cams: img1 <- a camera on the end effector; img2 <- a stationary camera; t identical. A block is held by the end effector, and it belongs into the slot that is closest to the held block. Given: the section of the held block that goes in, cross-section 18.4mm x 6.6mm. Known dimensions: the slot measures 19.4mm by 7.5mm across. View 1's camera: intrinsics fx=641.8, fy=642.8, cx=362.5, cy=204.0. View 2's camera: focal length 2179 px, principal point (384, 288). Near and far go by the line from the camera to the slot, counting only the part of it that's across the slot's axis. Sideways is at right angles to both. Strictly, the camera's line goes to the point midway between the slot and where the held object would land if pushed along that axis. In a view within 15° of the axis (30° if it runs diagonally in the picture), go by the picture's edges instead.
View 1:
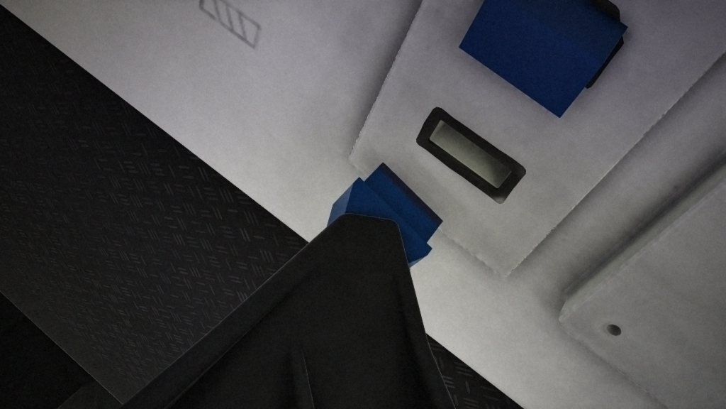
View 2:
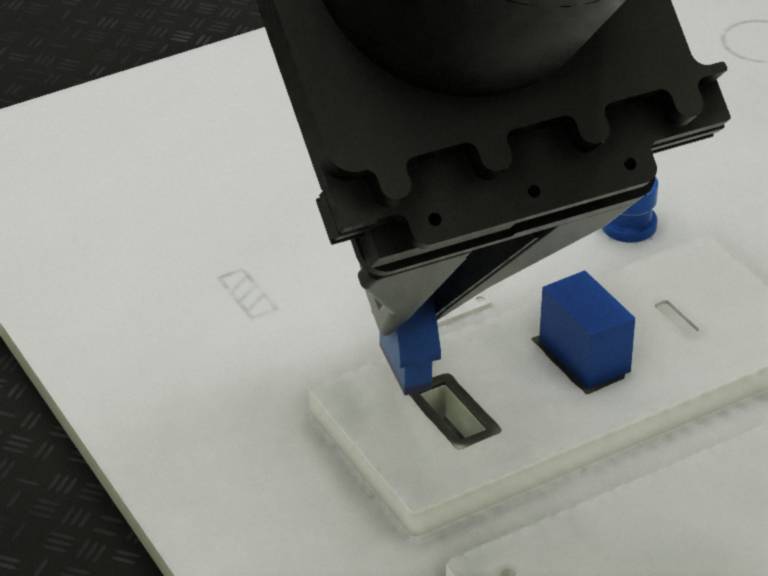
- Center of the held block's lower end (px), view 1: (405, 198)
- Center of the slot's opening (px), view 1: (468, 155)
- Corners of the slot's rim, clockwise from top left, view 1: (440, 118), (512, 170), (496, 191), (426, 141)
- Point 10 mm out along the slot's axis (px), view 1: (449, 179)
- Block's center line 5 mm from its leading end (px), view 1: (394, 210)
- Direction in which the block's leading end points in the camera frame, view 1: [0.51, -0.55, 0.67]
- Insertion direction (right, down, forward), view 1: [0.52, -0.55, 0.66]
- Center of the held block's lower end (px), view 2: (405, 367)
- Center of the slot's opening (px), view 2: (452, 410)
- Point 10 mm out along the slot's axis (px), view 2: (452, 377)
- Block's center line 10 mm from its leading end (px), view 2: (405, 333)
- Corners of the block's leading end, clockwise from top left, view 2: (379, 345), (406, 339), (432, 389), (404, 395)
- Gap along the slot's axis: 13.3 mm
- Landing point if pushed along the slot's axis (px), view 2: (406, 410)
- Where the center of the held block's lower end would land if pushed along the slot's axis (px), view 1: (432, 167)
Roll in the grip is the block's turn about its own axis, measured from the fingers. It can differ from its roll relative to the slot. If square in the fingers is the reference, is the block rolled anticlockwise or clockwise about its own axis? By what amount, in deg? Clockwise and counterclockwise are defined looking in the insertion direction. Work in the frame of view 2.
Clockwise, 6°
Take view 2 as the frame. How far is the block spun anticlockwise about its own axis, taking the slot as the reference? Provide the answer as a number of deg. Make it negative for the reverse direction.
-12
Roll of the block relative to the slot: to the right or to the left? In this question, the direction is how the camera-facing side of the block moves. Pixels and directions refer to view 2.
Left
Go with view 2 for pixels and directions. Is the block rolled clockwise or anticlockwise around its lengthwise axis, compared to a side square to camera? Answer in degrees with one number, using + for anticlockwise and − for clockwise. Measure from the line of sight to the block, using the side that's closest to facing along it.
19
